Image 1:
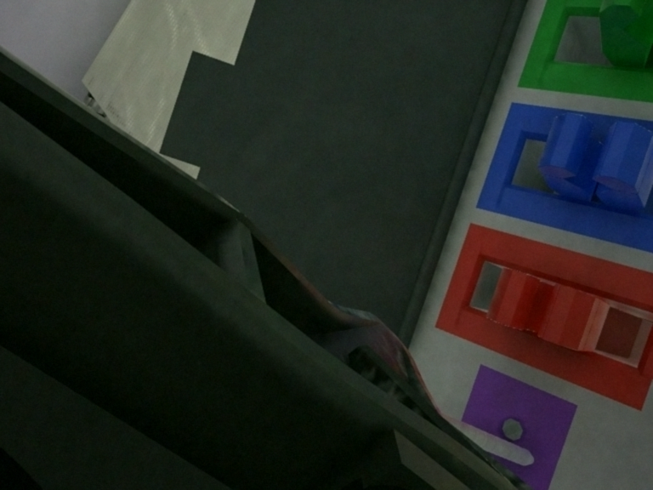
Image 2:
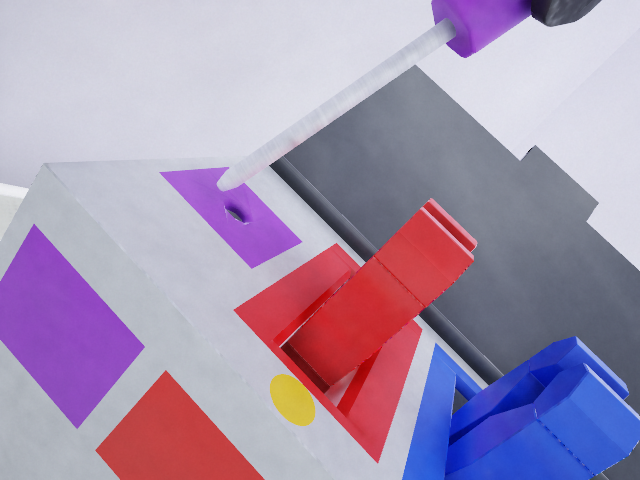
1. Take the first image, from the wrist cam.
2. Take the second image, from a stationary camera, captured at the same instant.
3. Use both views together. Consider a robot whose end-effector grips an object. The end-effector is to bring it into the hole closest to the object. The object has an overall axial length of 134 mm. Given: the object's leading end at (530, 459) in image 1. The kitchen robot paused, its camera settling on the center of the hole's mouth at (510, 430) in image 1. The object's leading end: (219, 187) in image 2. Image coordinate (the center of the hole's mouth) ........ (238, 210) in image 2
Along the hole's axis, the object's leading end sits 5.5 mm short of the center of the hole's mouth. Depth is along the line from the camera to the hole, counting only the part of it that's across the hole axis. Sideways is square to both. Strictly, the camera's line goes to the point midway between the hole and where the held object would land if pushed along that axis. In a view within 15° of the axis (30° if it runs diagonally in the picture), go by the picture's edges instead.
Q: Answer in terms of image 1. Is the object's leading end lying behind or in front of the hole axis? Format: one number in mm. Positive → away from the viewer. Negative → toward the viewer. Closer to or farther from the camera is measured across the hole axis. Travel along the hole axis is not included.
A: -2.6
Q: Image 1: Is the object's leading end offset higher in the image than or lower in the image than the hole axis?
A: lower
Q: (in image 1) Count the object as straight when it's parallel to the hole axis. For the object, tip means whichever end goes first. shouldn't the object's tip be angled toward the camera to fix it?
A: no
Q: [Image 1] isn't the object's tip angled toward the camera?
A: yes
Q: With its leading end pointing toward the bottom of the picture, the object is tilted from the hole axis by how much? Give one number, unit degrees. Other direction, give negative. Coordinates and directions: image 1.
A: +21
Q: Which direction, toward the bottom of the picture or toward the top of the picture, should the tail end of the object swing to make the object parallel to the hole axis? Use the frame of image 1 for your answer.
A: down
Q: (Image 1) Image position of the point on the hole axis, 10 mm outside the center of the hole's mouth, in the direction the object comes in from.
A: (502, 433)
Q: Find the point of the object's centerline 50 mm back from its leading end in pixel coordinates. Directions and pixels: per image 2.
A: (382, 74)
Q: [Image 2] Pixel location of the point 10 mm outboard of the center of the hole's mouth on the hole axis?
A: (259, 184)
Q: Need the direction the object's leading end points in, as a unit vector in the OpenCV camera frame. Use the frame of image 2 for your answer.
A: [-0.83, 0.56, 0.07]
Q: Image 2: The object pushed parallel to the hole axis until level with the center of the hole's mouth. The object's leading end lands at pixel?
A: (207, 203)
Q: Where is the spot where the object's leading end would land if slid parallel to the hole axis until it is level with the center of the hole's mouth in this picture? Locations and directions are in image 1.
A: (534, 457)
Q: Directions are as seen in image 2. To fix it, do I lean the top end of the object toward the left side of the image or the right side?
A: Left side
